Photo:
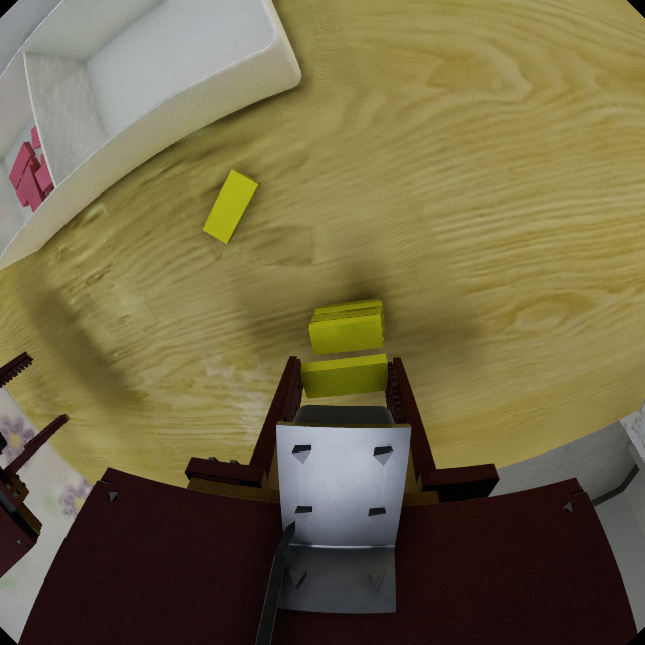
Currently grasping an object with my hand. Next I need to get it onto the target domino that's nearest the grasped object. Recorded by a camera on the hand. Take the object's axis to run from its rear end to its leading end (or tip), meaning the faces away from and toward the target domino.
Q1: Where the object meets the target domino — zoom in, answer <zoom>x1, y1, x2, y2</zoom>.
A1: <zoom>270, 280, 420, 430</zoom>
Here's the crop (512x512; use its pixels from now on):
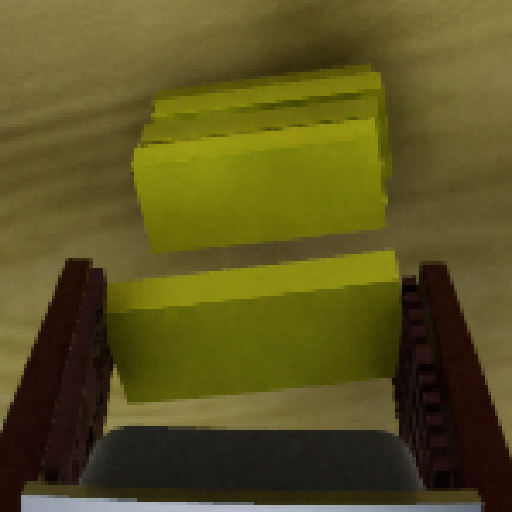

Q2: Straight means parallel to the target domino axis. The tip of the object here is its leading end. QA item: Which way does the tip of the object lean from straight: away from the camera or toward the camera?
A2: The tip leans 2° toward the camera.

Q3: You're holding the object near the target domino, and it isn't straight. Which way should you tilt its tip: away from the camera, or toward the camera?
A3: away

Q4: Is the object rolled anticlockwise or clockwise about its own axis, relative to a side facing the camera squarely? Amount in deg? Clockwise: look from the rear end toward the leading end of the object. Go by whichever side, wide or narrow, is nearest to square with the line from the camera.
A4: 10° anticlockwise

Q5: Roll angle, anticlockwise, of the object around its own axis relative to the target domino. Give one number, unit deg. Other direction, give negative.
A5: +1

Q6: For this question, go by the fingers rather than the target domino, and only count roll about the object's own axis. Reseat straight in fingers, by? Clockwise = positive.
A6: +10°

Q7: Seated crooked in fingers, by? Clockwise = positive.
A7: -10°

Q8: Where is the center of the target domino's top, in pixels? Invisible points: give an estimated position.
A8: [260, 198]

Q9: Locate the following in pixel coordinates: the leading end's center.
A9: [256, 315]

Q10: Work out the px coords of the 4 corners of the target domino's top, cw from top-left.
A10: [129, 165], [378, 135], [387, 229], [151, 256]

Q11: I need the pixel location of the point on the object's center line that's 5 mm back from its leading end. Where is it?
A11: [256, 336]

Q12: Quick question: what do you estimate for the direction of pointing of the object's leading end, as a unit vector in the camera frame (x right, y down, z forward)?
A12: [0.07, -0.53, 0.85]

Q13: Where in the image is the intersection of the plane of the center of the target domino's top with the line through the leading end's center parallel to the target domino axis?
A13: [259, 200]

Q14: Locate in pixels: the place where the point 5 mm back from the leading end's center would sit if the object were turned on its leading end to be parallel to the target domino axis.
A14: [256, 335]
